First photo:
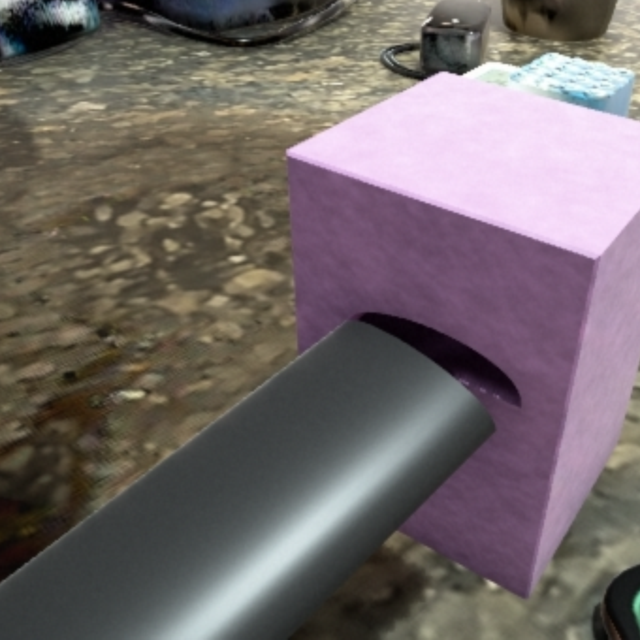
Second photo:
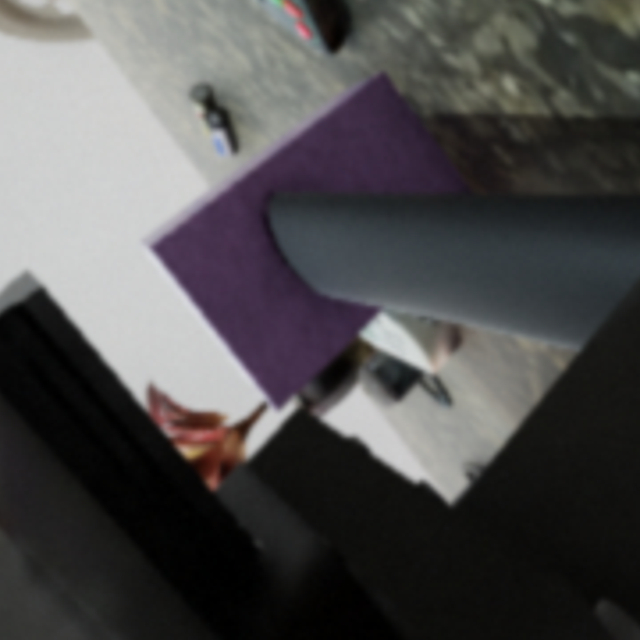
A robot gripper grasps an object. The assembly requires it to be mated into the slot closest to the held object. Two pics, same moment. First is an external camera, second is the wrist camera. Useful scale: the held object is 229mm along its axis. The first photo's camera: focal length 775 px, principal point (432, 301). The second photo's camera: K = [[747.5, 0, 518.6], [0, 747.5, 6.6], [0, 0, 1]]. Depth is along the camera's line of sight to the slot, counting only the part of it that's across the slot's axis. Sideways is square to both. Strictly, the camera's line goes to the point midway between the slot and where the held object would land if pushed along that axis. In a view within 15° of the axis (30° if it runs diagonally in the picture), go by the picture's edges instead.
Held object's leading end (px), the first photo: (413, 361)
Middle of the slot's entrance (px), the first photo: (428, 348)
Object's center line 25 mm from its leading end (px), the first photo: (309, 448)
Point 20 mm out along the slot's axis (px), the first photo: (367, 408)
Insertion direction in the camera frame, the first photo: [0.52, -0.47, 0.72]
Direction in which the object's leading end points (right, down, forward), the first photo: [0.67, -0.53, 0.52]
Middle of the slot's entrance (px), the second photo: (296, 251)
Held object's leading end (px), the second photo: (299, 253)
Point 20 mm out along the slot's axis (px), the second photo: (312, 254)
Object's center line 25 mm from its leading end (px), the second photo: (342, 259)
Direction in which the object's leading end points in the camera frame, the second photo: [-0.68, 0.17, 0.72]
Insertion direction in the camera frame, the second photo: [-0.47, 0.24, 0.85]
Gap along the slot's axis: 5.6 mm
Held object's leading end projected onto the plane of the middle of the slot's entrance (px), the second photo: (295, 252)
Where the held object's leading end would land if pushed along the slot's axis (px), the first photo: (429, 345)

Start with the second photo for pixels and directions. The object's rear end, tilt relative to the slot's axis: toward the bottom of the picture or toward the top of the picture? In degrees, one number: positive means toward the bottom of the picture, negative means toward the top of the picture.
1.8

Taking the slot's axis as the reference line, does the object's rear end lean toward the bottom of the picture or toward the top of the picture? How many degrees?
1.8° down

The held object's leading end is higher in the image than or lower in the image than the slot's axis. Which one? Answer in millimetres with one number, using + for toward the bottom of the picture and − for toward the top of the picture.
0.3

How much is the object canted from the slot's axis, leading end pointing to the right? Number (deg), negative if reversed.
-14.6

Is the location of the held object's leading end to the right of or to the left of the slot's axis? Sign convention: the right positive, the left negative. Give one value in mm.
-0.4
